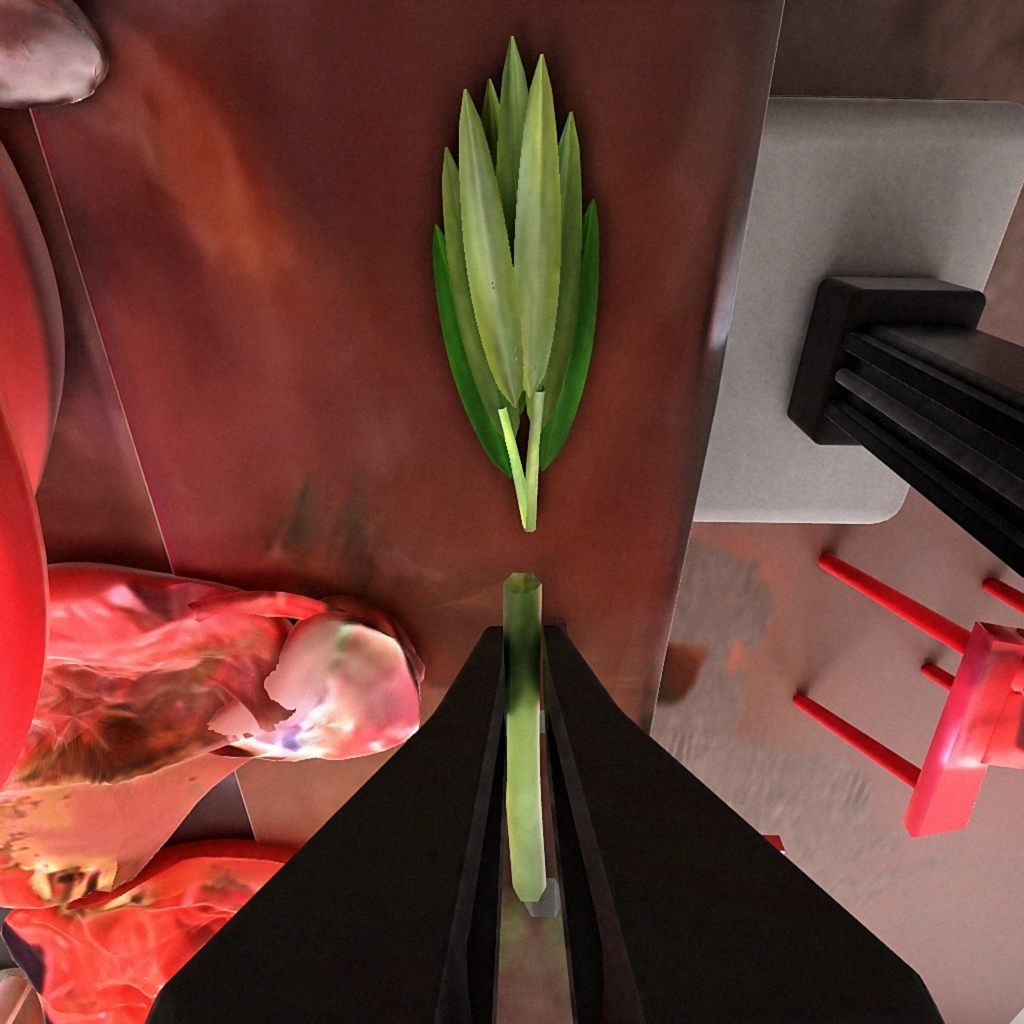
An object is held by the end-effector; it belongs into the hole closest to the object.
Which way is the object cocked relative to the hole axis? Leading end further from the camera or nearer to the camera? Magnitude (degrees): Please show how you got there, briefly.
Leading end at (529, 886)
50 mm back along its center line: (525, 746)
If it were straight, that would be at (524, 743)
The difference has a component of 2.9 px nearer to the camera
At about 4.17 px/mm, that's 2.9 / 4.17 = 0.7 mm
Its back end leans asin(0.7 / 50) = 1° that way, so its leading end points further from the camera
=> 1° further
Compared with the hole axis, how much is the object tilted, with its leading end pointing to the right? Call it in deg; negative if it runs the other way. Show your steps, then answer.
Leading end at (529, 886)
50 mm back along its center line: (525, 746)
If it were straight, that would be at (524, 743)
The difference has a component of 1.9 px to the right
At about 5.07 px/mm, that's 1.9 / 5.07 = 0.4 mm
Its back end leans asin(0.4 / 50) = 0° that way
=> 0
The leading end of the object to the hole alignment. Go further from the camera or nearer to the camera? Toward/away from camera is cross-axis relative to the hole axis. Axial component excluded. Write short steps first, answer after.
Leading end at (529, 886), hole at (543, 897)
Gap along the axis ≈ 7.6 mm
Pushed straight in, it lands at (530, 904)
Its miss has a component of 6.9 px nearer to the camera
Scale that way ≈ 4.25 px/mm
Offset = 6.9 / 4.25 = 1.6 mm
=> Further
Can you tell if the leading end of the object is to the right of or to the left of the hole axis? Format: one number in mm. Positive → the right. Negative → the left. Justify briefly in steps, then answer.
Leading end at (529, 886), hole at (543, 897)
Gap along the axis ≈ 7.6 mm
Pushed straight in, it lands at (530, 904)
Its miss has a component of 13.4 px to the left
Scale that way ≈ 4.08 px/mm
Offset = 13.4 / 4.08 = 3.3 mm
=> -3.3
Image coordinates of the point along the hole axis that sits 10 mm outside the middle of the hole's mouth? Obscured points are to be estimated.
(542, 873)
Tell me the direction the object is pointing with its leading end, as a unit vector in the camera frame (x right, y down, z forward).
[0.03, 0.86, 0.51]
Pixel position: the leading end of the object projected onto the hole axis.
(543, 879)
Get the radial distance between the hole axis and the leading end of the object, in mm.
3.7
